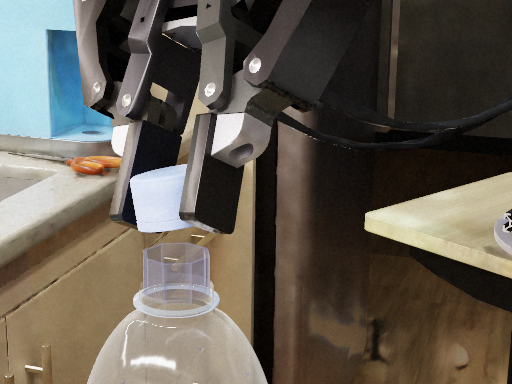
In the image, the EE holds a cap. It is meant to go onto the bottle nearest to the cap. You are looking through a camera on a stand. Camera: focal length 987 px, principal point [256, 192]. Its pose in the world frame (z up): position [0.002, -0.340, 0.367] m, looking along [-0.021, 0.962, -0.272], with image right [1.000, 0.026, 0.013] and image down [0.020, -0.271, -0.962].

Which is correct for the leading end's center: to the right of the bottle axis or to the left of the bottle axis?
right

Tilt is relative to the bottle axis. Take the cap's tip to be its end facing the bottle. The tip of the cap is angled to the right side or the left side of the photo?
It is angled to the right side.

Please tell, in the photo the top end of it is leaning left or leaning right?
left

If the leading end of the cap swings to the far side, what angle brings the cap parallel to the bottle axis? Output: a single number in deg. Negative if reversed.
+8

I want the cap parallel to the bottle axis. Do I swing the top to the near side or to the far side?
near side

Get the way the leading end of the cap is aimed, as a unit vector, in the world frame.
[0.19, -0.12, -0.98]

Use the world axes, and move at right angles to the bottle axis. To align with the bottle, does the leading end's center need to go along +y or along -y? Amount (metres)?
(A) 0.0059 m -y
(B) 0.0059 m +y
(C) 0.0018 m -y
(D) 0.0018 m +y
A

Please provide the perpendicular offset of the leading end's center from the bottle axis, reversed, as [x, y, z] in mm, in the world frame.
[-0.9, -5.9, 0.0]

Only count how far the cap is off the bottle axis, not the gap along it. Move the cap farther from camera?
No

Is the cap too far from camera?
Yes

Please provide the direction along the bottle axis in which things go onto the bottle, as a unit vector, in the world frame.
[0.00, 0.00, -1.00]
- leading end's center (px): [180, 221]
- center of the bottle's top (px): [176, 253]
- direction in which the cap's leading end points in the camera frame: [0.17, 0.97, 0.15]
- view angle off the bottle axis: 71°
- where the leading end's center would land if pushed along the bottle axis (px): [180, 247]
